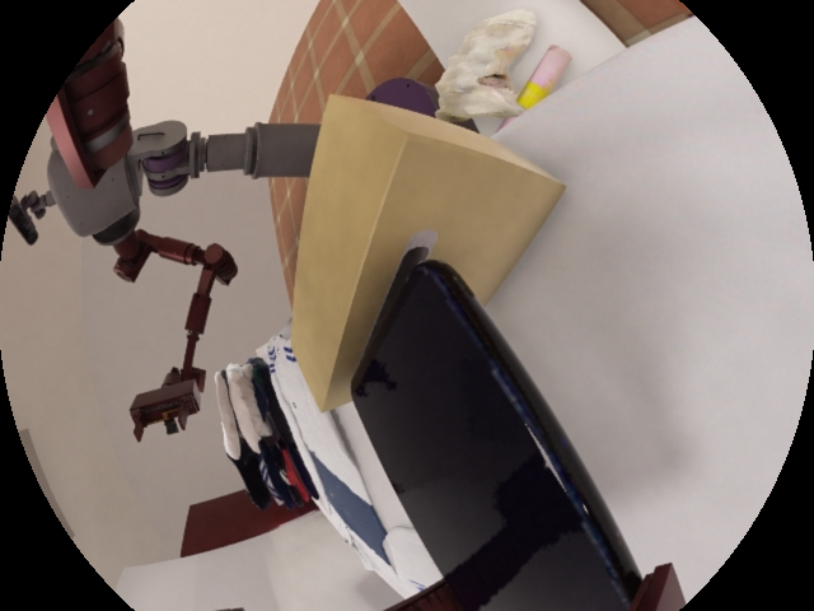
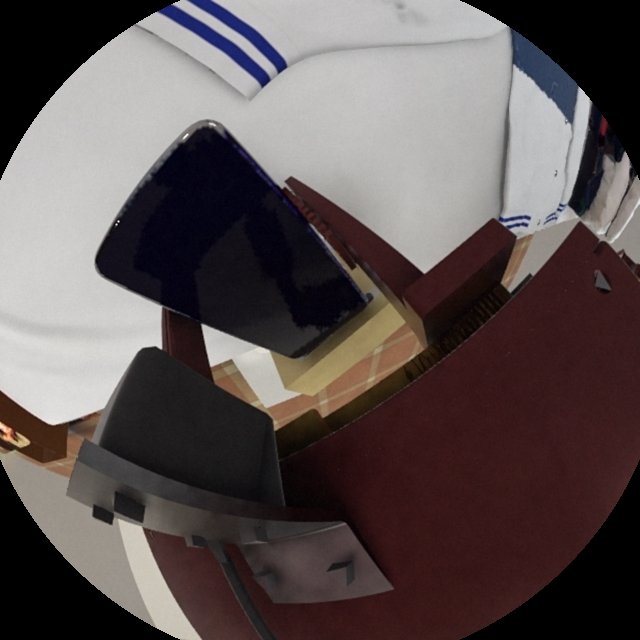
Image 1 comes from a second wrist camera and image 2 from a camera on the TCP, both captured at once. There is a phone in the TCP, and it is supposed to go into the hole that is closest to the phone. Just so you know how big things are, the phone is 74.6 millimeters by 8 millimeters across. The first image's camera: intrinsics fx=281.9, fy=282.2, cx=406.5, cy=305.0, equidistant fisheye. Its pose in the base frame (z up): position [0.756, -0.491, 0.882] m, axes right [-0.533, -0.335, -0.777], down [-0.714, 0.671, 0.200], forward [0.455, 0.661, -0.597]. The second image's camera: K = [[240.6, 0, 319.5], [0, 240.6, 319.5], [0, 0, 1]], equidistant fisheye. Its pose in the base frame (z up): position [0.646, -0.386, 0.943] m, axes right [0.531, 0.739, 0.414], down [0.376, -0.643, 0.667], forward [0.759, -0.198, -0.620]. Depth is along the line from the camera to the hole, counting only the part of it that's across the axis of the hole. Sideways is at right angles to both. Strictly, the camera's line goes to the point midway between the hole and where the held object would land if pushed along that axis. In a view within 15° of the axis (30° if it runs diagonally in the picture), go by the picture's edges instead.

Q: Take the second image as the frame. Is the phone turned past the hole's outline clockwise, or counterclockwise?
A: clockwise

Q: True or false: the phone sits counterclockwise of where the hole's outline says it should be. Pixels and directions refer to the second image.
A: False.

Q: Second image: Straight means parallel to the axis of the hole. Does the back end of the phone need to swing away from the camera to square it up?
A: Yes

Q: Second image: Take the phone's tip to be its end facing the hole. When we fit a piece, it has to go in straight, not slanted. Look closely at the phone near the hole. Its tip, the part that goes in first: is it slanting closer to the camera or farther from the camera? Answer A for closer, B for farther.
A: B

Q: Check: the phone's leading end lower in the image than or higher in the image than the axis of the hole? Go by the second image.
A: lower

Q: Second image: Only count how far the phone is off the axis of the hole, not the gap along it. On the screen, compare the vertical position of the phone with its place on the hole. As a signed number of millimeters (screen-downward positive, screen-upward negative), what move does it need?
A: -5.8 mm
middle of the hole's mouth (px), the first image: [380, 334]
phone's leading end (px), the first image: [380, 334]
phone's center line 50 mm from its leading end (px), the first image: [455, 478]
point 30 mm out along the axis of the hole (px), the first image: [428, 406]
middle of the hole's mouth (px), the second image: [335, 325]
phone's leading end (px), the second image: [331, 331]
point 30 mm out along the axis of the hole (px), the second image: [315, 310]
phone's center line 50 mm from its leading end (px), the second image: [296, 307]
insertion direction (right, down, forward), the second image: [0.53, 0.38, 0.76]
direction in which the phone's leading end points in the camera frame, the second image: [0.46, 0.33, 0.83]
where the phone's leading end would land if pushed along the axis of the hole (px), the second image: [333, 332]
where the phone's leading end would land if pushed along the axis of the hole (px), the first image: [376, 327]
